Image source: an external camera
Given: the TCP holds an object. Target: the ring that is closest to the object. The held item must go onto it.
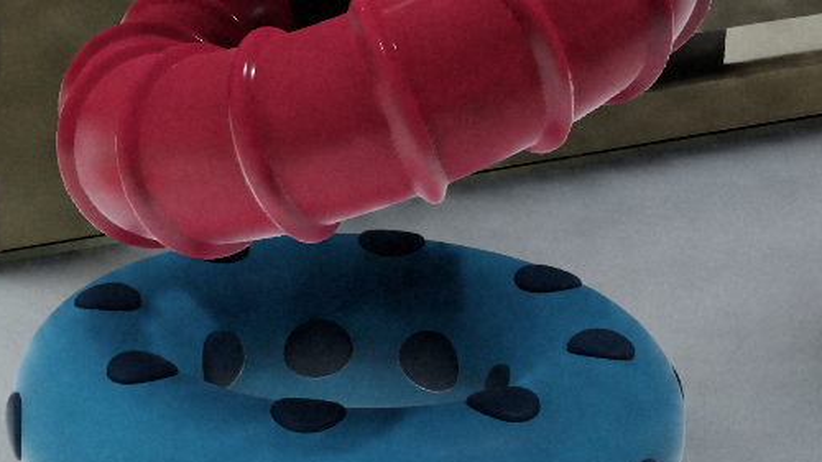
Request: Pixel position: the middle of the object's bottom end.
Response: (417, 139)
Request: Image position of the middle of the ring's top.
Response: (353, 315)
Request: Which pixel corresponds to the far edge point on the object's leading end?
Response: (423, 65)
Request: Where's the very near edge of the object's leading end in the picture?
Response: (410, 223)
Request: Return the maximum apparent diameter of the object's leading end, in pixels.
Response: 571
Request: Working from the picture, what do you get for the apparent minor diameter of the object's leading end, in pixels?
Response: 139
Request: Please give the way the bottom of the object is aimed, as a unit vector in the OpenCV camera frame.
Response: [0.37, 0.89, 0.28]
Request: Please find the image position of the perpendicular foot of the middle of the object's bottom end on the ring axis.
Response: (360, 144)
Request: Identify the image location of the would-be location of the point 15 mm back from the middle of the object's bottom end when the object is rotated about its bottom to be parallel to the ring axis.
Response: (421, 37)
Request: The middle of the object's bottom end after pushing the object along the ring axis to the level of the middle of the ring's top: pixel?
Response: (409, 309)
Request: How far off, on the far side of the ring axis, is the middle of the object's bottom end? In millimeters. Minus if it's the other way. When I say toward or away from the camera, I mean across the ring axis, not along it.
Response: 3.4
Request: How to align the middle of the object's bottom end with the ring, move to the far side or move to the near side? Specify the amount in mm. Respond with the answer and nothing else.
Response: 3.4 mm to the near side
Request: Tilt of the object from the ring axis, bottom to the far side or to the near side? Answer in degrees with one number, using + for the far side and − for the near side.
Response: -3
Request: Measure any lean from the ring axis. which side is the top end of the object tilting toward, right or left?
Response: left
